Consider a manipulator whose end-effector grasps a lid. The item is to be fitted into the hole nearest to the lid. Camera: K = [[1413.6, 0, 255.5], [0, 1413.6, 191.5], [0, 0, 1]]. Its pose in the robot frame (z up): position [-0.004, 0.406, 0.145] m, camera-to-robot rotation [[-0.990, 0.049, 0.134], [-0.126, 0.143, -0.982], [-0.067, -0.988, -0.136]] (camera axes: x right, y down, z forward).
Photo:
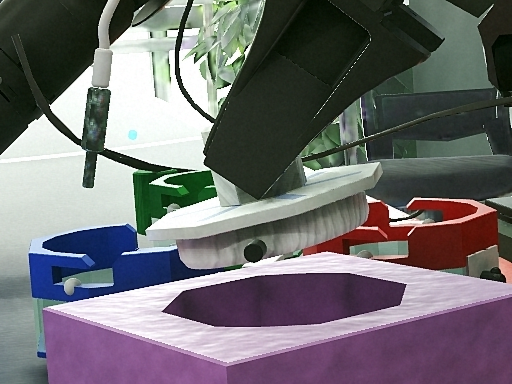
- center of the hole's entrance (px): (286, 297)
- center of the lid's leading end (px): (276, 241)
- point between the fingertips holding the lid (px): (236, 166)
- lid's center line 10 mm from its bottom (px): (269, 212)
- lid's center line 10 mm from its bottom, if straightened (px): (274, 211)
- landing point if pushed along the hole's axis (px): (280, 296)
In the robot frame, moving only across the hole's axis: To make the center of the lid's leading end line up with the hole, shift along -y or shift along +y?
+y
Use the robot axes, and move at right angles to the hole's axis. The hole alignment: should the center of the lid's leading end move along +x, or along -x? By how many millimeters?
2.3 mm -x
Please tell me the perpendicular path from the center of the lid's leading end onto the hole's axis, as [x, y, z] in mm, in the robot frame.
[-2.3, 3.0, 0.0]
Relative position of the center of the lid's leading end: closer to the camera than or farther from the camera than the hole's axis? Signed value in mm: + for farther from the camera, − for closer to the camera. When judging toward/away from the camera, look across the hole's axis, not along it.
3.3
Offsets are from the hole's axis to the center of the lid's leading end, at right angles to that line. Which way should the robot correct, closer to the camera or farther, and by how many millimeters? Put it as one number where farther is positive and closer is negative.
-3.3 mm
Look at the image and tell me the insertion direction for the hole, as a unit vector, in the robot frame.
[0.00, 0.00, -1.00]
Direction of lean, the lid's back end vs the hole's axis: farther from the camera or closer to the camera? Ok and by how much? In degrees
1 degree farther
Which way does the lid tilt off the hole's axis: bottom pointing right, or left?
right
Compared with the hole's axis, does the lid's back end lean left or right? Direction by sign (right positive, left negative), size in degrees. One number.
-11
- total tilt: 11 degrees
